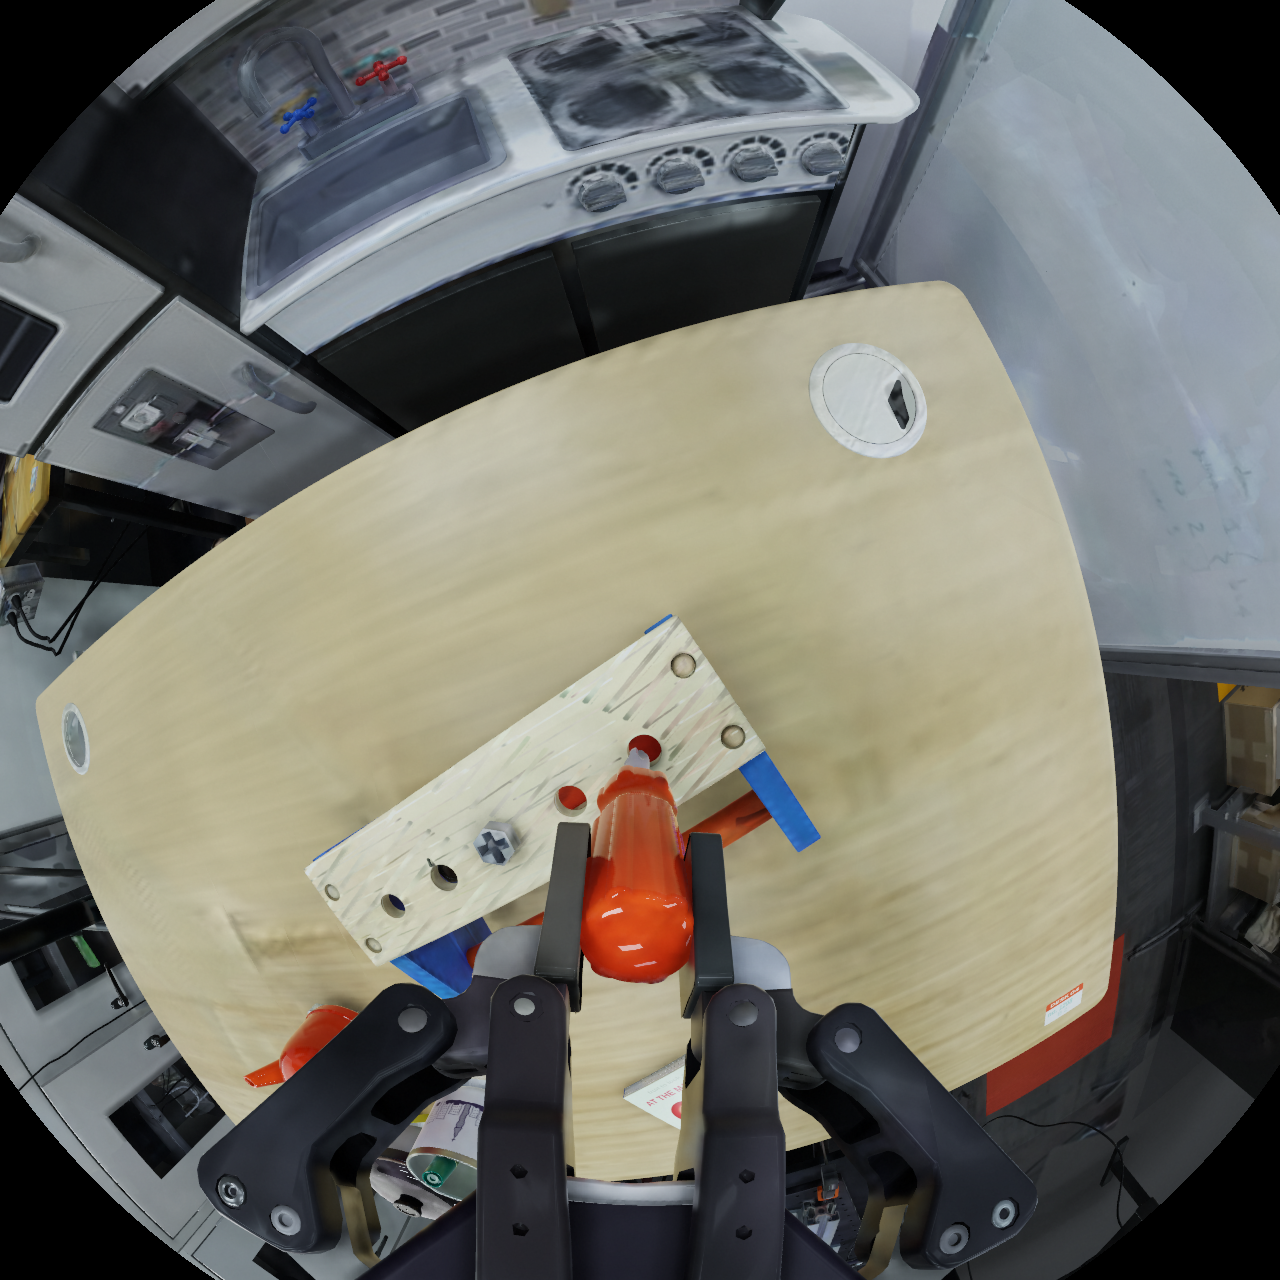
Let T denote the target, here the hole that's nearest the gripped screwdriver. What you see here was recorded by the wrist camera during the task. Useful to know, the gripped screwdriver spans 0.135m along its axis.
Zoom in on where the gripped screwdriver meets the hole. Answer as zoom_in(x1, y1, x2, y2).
zoom_in(590, 700, 690, 800)
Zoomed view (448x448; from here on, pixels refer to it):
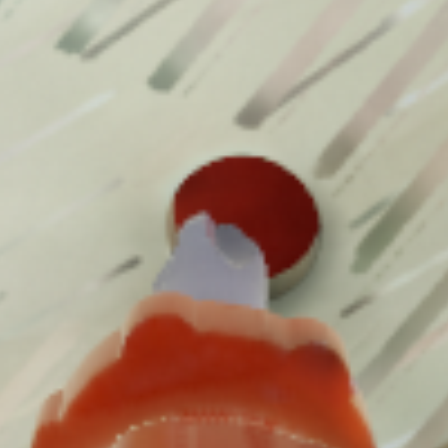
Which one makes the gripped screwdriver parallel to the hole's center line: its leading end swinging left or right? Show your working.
Leading end at [208, 237]
50 mm back along its center line: [213, 423]
If it were straight, that would be at [165, 393]
The difference has a component of 47.3 px right
At about 13.39 px/mm, that's 47.3 / 13.39 = 3.5 mm
Its tail end leans asin(3.5 / 50) = 4° that way, so its leading end points left
=> right
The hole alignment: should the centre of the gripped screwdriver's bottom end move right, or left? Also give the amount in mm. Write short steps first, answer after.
Leading end at [208, 237], hole at [242, 230]
Gap along the axis ≈ 1.7 mm
Pushed straight in, it lands at [210, 233]
Its miss has a component of 32.7 px left
Scale that way ≈ 10.45 px/mm
Offset = 32.7 / 10.45 = 3.1 mm
=> 3.1 mm right
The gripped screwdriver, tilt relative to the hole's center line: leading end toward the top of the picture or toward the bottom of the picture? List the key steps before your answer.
Leading end at [208, 237]
50 mm back along its center line: [213, 423]
If it were straight, that would be at [165, 393]
The difference has a component of 29.8 px toward the bottom of the picture
At about 12.61 px/mm, that's 29.8 / 12.61 = 2.4 mm
Its tail end leans asin(2.4 / 50) = 3° that way, so its leading end points toward the top of the picture
=> up
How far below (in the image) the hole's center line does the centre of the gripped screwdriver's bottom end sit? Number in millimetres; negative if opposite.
0.3
